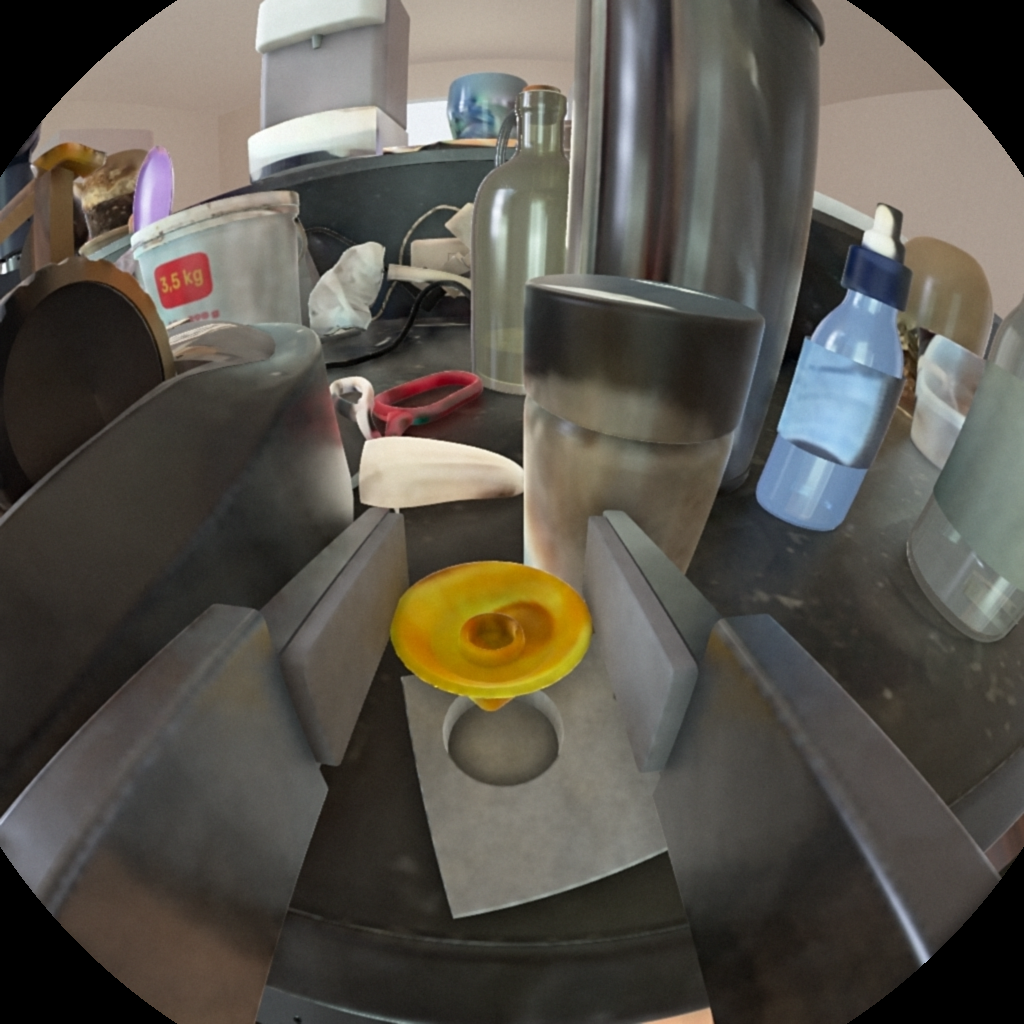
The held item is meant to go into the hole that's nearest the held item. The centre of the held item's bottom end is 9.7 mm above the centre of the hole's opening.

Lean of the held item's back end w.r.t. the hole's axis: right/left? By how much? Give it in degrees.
0 deg
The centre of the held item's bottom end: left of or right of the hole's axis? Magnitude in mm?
left, 2.2 mm
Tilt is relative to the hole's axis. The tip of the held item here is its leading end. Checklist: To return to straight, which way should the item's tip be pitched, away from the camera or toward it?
The tip should be pitched 12° away from the camera.
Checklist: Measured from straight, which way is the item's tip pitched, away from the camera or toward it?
The tip is pitched 12° toward the camera.
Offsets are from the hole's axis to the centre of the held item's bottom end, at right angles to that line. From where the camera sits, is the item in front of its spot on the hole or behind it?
behind
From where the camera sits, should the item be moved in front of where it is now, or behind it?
in front
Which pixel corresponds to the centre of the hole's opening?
[503, 729]
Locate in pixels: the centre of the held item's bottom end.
[491, 676]
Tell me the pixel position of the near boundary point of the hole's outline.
[505, 786]
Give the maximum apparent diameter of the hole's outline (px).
121 px
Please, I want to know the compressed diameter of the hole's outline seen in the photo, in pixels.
107 px
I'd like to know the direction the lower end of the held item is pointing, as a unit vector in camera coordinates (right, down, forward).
[-0.02, 0.89, 0.45]
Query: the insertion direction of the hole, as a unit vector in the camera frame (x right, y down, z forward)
[-0.02, 0.79, 0.62]
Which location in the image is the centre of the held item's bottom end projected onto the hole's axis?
[503, 711]
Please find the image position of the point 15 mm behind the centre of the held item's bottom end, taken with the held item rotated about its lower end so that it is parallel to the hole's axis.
[490, 636]
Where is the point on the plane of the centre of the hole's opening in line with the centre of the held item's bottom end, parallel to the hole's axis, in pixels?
[492, 696]
